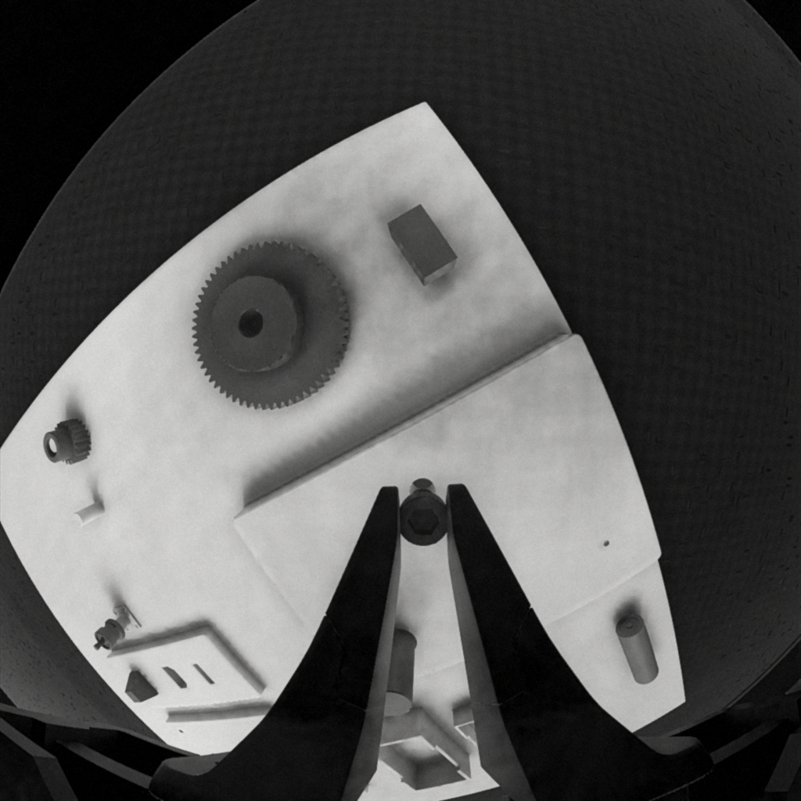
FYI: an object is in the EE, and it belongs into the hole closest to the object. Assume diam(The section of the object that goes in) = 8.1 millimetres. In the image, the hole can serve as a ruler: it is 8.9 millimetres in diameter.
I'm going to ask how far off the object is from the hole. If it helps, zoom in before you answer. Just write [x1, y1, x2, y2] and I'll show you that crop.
[360, 410, 500, 550]
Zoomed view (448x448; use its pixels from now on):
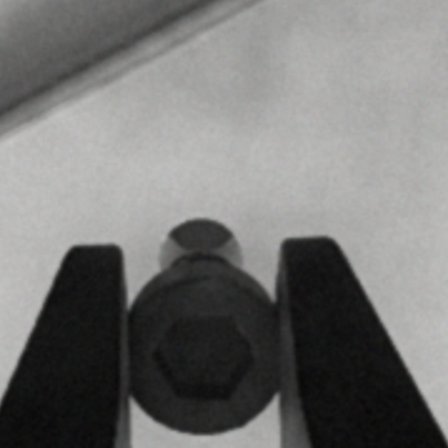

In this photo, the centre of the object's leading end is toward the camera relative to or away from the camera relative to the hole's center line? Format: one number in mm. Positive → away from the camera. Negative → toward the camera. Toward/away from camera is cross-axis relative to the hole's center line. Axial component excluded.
-2.2

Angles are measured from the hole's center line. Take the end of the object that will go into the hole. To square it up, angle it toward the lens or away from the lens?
Toward the lens

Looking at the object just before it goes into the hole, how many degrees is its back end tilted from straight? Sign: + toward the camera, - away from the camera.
+12°

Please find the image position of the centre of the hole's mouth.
(200, 257)

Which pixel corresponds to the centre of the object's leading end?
(200, 292)

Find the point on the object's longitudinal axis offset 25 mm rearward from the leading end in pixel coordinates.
(203, 348)

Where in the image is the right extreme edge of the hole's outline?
(241, 257)

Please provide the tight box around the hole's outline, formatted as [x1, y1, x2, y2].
[160, 219, 241, 294]

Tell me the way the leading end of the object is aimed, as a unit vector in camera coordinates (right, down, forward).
[0.05, 0.08, 1.00]

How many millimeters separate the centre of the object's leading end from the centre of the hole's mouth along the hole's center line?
15.7 mm

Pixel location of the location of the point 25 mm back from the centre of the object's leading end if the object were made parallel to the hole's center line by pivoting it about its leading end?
(199, 409)

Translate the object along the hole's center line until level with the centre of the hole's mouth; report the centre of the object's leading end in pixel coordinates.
(201, 238)
